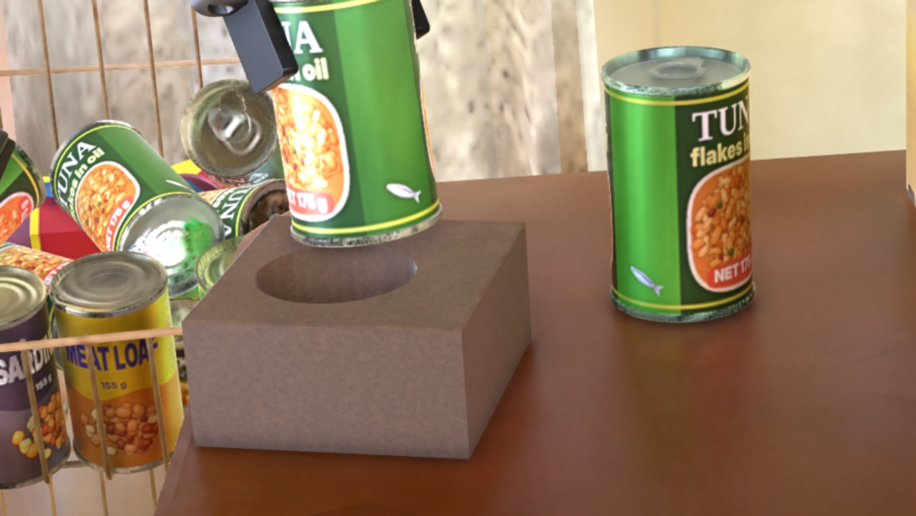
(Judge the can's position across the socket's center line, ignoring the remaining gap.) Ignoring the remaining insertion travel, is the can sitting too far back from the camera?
Yes.
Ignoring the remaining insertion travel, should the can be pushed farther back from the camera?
No.
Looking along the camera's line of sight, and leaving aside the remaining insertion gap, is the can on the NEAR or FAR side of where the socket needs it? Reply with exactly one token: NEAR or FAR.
FAR
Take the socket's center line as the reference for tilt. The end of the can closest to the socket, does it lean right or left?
It leans right.
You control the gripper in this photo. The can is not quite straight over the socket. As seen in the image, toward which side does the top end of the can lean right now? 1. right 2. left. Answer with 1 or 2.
2
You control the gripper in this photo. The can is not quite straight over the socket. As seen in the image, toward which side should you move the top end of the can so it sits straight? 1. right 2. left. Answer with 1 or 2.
1
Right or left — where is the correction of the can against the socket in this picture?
Left
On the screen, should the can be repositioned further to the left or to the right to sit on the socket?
It should be repositioned further to the left.
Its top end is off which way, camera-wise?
Away from the camera.
